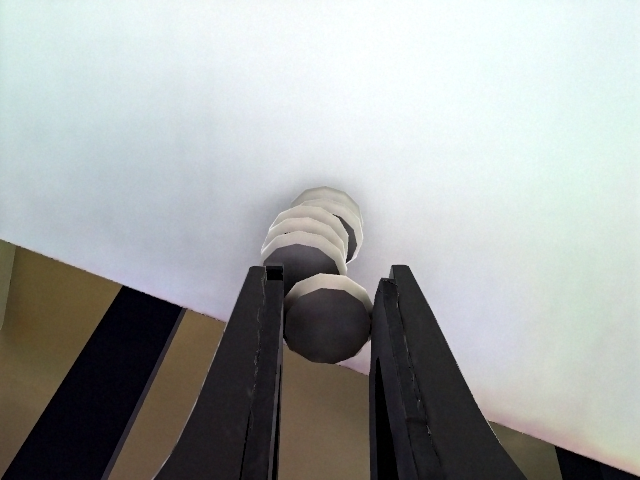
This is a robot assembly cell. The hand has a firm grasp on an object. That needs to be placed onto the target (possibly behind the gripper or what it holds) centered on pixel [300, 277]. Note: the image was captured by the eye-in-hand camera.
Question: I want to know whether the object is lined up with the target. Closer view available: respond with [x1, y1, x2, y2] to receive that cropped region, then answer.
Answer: [230, 160, 480, 410]
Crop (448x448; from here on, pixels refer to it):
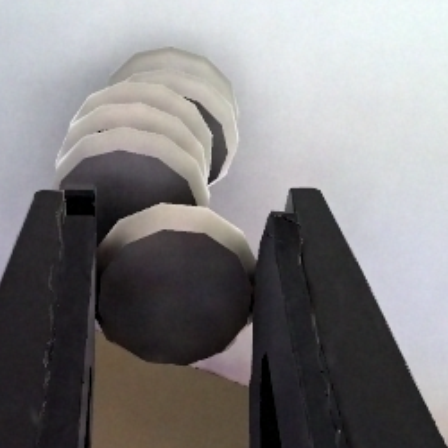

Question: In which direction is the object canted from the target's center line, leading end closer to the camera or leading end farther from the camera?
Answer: farther

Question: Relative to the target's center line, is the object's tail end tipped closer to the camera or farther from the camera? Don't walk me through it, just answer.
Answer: closer

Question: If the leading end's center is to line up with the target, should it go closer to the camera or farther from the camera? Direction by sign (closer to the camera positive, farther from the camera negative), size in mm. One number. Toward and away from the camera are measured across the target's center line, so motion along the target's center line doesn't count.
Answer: 0.5

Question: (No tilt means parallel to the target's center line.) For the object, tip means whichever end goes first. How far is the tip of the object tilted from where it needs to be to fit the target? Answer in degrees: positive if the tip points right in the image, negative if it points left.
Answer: -6°

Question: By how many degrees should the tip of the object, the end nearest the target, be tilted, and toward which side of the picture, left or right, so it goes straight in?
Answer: 6° to the right

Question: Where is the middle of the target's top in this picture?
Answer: (126, 210)

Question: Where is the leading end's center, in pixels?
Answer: (173, 276)

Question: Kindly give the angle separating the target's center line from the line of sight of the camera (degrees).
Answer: 37°

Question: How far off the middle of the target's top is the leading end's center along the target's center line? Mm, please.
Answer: 8.0 mm

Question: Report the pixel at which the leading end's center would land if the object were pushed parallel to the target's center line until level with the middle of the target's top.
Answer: (182, 225)
